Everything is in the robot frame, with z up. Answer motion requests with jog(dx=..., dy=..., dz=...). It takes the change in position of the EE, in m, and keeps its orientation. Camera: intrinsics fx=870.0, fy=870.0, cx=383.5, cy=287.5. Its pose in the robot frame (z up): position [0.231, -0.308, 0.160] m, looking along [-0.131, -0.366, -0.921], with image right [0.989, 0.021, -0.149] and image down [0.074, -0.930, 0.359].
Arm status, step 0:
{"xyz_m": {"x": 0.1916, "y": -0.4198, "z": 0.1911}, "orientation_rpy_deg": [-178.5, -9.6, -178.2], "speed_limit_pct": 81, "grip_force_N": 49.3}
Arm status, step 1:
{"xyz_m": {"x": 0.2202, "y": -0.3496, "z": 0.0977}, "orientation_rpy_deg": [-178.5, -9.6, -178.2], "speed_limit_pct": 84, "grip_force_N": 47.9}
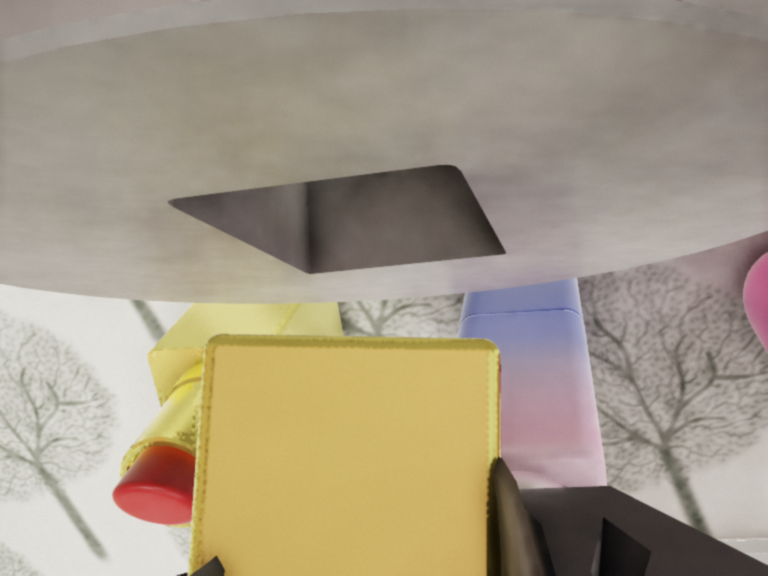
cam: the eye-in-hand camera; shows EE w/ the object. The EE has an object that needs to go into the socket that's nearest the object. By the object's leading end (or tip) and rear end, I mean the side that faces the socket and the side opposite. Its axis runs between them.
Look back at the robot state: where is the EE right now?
{"x": 0.2202, "y": -0.3496, "z": 0.0977}
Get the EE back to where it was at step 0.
jog(dx=-0.0286, dy=-0.0702, dz=0.0934)
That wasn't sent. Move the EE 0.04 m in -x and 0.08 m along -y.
jog(dx=-0.0400, dy=-0.0800, dz=0.0000)
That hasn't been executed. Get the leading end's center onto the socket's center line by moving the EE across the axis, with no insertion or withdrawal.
jog(dx=0.0007, dy=0.0001, dz=-0.0001)
